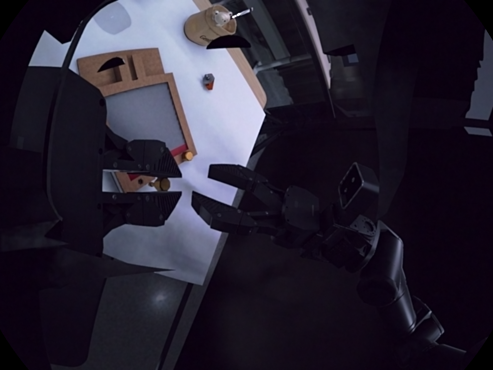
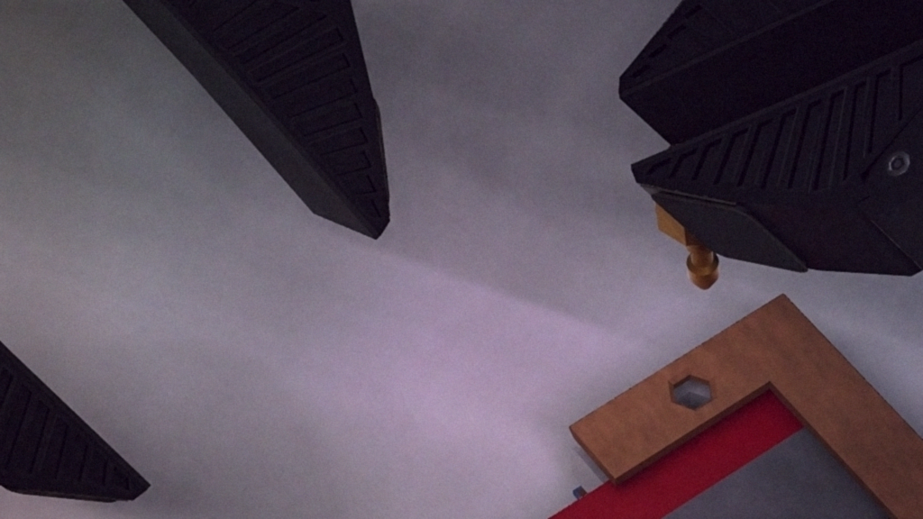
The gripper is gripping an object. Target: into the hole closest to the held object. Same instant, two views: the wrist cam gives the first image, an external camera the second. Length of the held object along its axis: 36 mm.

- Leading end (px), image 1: (148, 184)
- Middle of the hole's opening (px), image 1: (140, 181)
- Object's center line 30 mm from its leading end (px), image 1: (162, 184)
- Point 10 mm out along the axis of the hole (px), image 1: (143, 181)
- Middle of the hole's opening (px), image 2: (692, 388)
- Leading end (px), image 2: (704, 284)
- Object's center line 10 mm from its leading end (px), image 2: (701, 254)
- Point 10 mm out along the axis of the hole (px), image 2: (692, 359)
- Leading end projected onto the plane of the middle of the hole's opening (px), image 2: (704, 374)
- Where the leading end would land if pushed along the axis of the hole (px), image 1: (138, 184)

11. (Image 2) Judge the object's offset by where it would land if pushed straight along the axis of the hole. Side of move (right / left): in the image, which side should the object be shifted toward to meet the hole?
Left

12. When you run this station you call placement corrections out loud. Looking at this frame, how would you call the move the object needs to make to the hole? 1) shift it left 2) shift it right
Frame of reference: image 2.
1

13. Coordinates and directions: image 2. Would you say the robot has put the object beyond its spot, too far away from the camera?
Yes

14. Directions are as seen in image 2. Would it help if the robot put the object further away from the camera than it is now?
No

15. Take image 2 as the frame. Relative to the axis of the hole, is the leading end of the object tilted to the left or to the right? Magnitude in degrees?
Right, 3°

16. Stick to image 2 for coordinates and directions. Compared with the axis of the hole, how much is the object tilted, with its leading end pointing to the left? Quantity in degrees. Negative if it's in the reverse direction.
-3

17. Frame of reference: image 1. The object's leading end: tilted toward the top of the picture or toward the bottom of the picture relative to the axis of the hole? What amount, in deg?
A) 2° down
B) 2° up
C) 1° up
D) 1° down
A

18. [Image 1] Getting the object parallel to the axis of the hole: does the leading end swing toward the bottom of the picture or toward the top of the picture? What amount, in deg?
Up, 2°
